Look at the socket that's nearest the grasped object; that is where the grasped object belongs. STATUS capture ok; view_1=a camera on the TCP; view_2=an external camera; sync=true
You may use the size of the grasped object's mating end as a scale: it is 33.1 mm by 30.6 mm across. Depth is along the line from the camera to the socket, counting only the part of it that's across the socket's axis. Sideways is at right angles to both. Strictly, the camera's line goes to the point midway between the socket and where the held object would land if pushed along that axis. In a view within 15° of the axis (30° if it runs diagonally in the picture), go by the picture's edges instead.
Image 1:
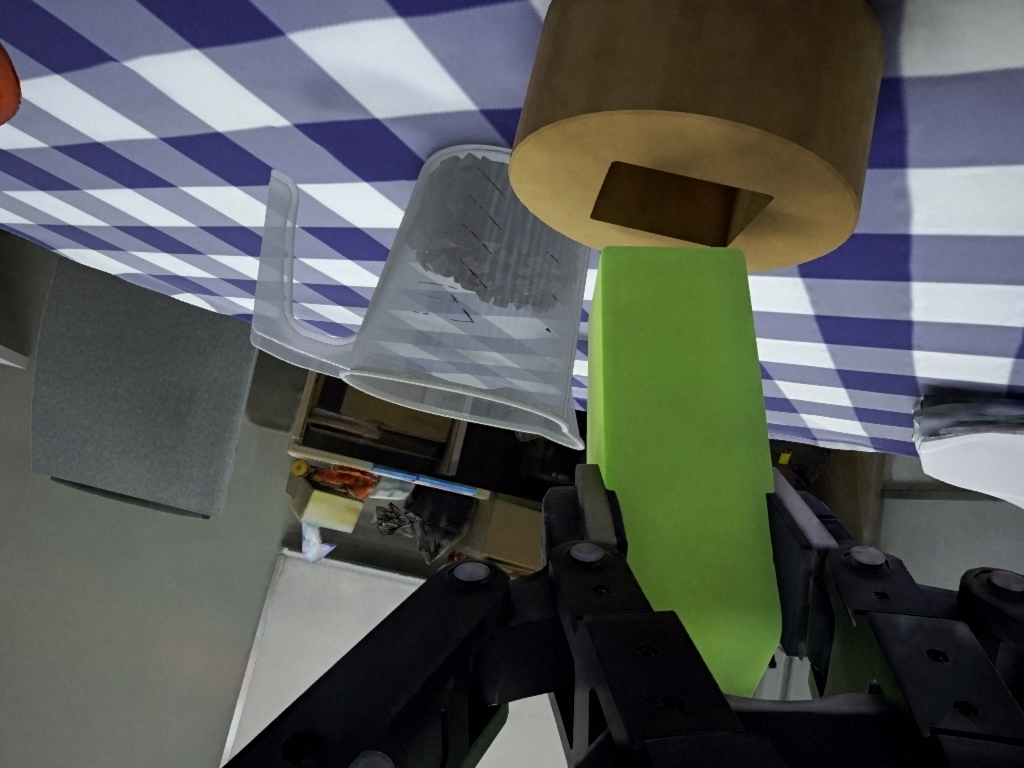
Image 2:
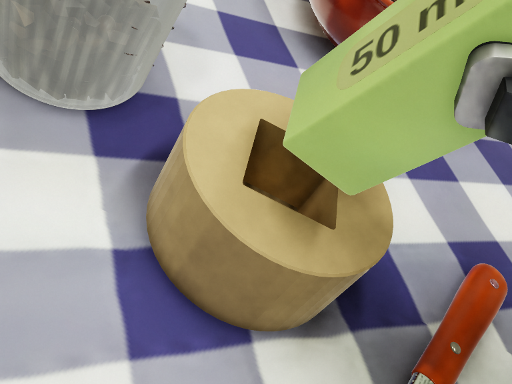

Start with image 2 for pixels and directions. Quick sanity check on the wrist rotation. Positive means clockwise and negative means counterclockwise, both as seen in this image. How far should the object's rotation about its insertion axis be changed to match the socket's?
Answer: 3.3°
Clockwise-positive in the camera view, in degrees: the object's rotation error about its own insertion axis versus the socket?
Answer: -3.3°
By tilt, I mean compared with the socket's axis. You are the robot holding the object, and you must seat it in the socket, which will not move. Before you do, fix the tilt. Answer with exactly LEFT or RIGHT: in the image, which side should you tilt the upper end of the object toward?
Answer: LEFT
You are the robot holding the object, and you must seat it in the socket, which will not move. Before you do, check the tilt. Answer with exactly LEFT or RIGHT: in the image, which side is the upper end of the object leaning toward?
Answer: RIGHT
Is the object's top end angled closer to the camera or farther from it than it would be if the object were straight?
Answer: It's angled closer to the camera.
